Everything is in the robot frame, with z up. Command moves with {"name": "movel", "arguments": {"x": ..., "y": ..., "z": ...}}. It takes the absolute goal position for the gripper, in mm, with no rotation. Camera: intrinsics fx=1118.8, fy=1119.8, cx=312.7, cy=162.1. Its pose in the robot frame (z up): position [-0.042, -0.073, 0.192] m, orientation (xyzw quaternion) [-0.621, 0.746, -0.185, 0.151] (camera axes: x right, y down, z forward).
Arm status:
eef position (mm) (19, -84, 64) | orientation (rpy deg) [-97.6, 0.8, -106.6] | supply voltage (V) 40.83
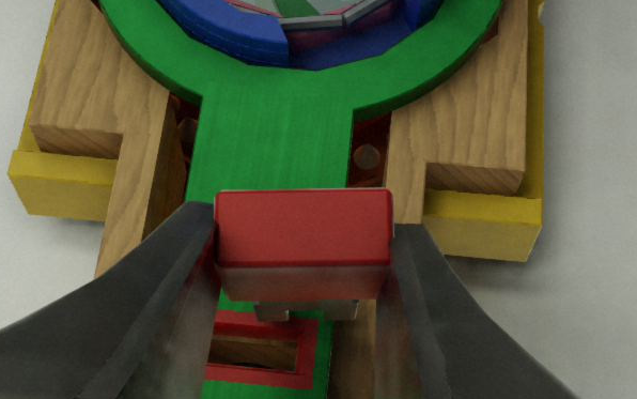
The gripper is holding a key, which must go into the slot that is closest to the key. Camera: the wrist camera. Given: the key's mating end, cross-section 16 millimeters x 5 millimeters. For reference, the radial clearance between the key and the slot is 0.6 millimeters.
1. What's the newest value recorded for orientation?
[-97.6, 0.8, -106.6]
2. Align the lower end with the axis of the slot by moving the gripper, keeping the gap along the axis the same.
{"name": "movel", "arguments": {"x": 15, "y": -73, "z": 64}}
